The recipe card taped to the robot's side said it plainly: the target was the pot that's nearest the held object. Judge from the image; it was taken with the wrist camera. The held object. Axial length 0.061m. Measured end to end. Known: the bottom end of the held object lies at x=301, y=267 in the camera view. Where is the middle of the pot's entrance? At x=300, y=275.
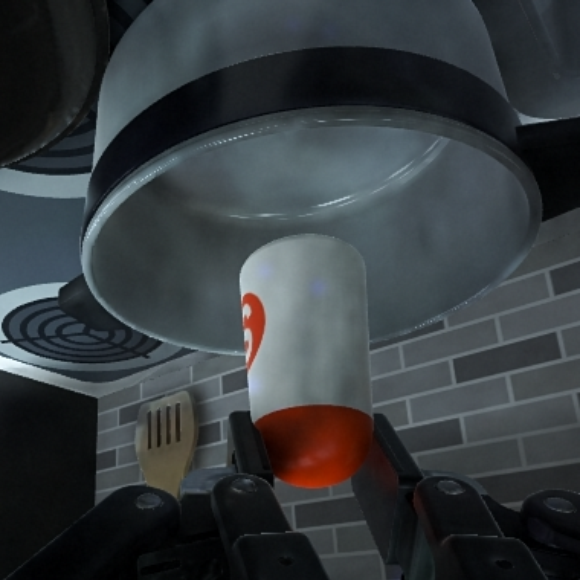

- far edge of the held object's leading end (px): x=303, y=298
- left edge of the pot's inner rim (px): x=102, y=298
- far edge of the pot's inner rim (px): x=307, y=352
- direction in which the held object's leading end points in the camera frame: [0.01, -0.91, 0.40]
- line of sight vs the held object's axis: 56°
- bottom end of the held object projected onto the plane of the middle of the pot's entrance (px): x=300, y=259

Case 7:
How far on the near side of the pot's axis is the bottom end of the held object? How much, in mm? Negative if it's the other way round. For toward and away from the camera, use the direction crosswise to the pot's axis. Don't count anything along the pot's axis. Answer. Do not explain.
8.8

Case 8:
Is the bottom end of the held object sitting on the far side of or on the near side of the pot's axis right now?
near side

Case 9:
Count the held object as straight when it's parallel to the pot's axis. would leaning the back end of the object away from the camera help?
yes

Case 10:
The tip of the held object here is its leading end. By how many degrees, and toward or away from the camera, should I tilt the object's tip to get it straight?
5 degrees, toward the camera.
